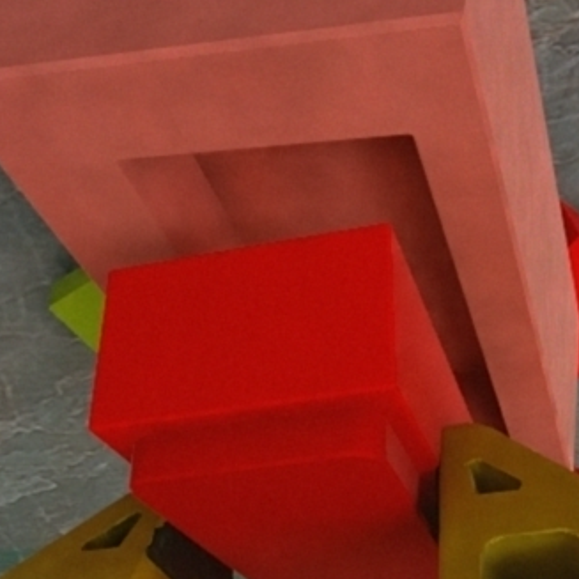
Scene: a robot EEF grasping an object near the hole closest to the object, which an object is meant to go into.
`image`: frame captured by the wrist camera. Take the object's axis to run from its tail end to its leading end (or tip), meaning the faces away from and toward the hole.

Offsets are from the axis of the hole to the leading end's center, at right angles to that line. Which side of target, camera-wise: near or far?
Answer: Near.

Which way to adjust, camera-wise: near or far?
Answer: Far.

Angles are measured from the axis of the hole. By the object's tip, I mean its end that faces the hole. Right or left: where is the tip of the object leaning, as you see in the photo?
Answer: left

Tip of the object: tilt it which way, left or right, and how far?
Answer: 10° to the right

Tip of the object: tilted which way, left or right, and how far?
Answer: 10° to the left

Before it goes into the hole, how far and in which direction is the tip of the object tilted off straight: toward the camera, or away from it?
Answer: 2° toward the camera

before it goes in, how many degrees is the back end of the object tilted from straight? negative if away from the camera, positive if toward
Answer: -2°

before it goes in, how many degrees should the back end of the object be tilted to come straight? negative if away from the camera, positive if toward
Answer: +2°
